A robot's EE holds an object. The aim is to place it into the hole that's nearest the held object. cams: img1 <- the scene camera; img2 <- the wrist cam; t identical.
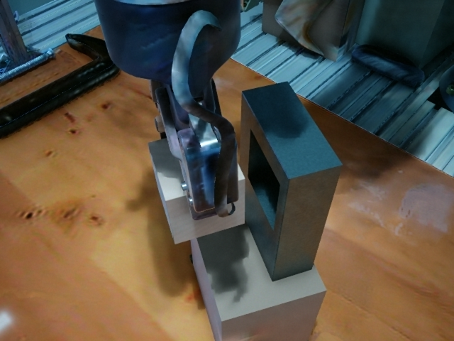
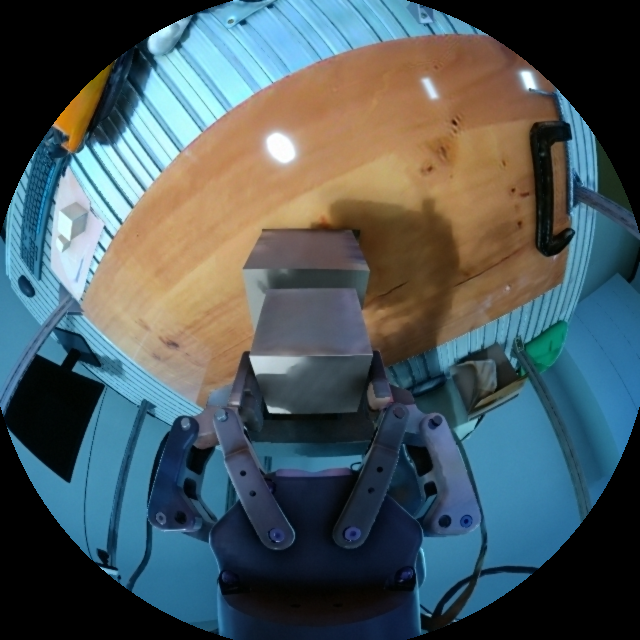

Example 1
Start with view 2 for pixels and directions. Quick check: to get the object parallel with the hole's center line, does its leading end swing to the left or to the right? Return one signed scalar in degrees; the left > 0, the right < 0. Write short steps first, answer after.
Leading end at (312, 378)
50 mm back along its center line: (311, 327)
If it were straight, that would be at (311, 329)
The difference has a component of 0.0 px to the left
At about 1.74 px/mm, that's 0.0 / 1.74 = 0.0 mm
Its tail end leans asin(0.0 / 50) = 0° that way
Final answer: 0

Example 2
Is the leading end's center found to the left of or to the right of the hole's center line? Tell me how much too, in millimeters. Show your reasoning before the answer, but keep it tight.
Leading end at (312, 378), hole at (302, 387)
Gap along the axis ≈ 22.5 mm
Pushed straight in, it lands at (313, 393)
Its miss has a component of 10.0 px to the right
Scale that way ≈ 1.22 px/mm
Offset = 10.0 / 1.22 = 8.2 mm
Final answer: right, 8.2 mm

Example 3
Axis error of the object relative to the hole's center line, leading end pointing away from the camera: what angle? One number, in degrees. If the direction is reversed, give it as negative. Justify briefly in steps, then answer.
If it were straight, the object would be seen about 34° from end-on
It's seen about 35° from end-on
Its tail end leans 35 - 34 = 1° further from the camera, so its leading end points nearer to the camera
Final answer: -1

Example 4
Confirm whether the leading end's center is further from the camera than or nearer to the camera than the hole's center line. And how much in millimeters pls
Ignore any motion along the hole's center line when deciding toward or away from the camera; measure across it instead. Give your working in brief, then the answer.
View 2: leading end at (312, 378), hole at (302, 387)
View 1: leading end at (232, 174), hole at (262, 180)
Let g be the gap along the axis, d the offset away from view 2's camera, and s the offset to the right in view 2
s ≈ 8.2 mm
In view 2 it looks 5.7 mm out along the axis: 0.53 g + 0.85 d - 0.03 s = 5.7
In view 1 it looks 21.6 mm out along the axis: 0.96 g + 0.21 d + 0.18 s = 21.6
Solving: g = 22.5 mm, d = -7.0 mm
Final answer: nearer, 7.0 mm
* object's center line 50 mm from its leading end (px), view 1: (172, 191)
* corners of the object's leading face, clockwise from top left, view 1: (219, 124), (245, 178), (244, 223), (222, 171)
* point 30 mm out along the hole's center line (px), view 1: (227, 189)
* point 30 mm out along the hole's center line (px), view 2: (300, 365)
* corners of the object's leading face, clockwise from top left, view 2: (277, 349), (347, 348), (357, 412), (268, 413)
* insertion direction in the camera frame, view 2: [-0.01, 0.75, 0.66]
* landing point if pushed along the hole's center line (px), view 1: (258, 167)

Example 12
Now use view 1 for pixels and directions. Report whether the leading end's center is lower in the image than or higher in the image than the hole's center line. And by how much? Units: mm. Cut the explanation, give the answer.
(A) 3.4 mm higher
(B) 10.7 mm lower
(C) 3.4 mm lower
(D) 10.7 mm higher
D
